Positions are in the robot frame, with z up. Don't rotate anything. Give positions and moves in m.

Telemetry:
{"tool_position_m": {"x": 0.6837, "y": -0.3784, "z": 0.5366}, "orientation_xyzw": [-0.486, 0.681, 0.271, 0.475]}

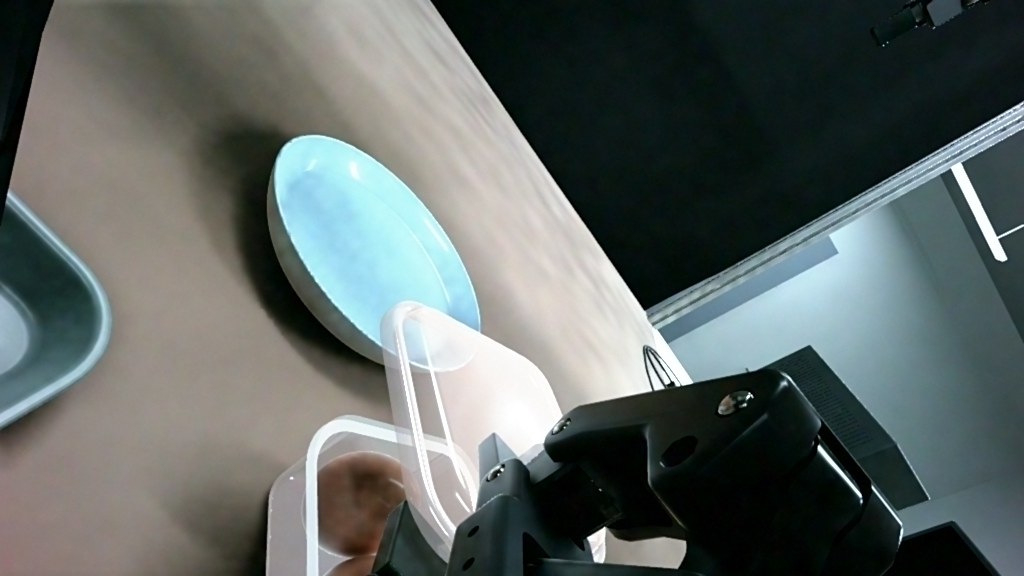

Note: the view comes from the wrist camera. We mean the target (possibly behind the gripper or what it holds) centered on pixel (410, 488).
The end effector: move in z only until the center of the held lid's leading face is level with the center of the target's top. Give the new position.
{"x": 0.6837, "y": -0.3784, "z": 0.4968}
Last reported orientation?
[-0.486, 0.681, 0.271, 0.475]
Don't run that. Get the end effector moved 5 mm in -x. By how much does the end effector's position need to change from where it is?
{"x": -0.0050, "y": 0.0000, "z": 0.0000}
